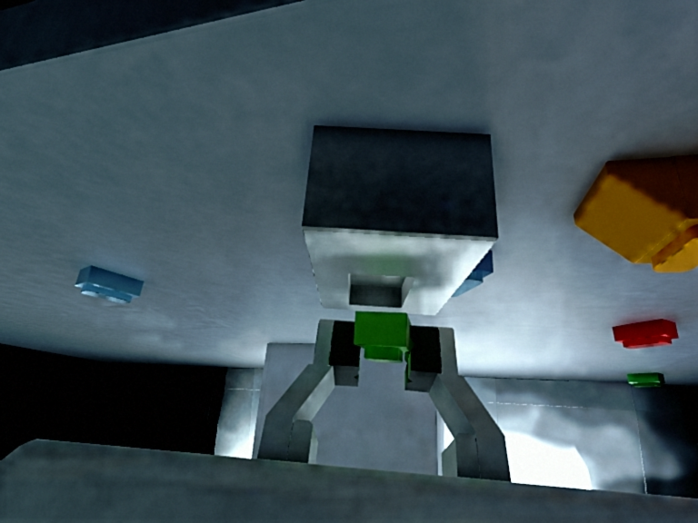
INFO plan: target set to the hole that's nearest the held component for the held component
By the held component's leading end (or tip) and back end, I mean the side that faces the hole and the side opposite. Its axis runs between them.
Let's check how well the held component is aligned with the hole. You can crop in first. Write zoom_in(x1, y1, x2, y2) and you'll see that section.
zoom_in(310, 220, 480, 390)
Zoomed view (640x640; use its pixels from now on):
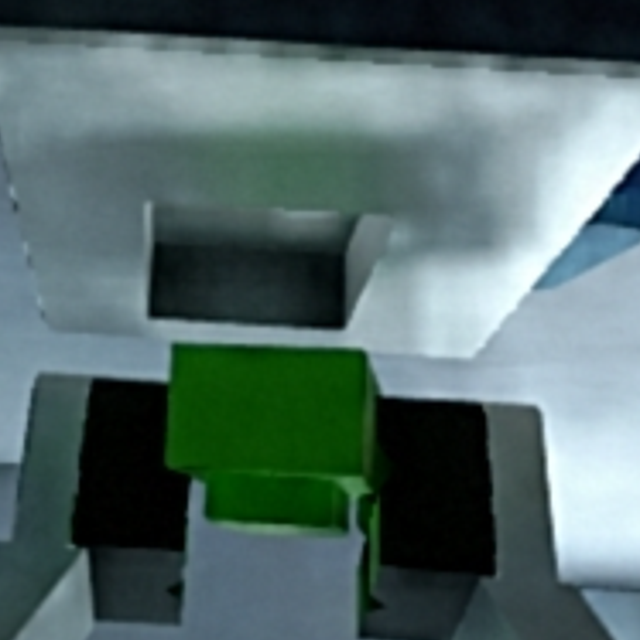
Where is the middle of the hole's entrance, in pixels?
(256, 274)
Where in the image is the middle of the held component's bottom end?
(287, 371)
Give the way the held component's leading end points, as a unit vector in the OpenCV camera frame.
[0.06, -0.96, 0.27]
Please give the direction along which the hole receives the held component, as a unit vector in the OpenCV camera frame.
[0.07, -0.93, 0.37]
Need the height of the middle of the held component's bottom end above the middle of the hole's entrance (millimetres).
9 mm
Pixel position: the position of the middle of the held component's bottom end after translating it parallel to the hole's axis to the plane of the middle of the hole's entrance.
(290, 280)
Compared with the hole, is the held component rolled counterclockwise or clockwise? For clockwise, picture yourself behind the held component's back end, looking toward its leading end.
Counterclockwise
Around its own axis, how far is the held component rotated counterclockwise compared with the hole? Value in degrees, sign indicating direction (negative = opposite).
11
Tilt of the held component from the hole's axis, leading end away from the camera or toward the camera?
Toward
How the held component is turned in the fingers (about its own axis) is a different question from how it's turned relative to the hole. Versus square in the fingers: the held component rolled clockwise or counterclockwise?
Counterclockwise
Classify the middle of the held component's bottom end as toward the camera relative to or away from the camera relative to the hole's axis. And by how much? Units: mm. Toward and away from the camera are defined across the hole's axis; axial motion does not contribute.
Away, 1 mm
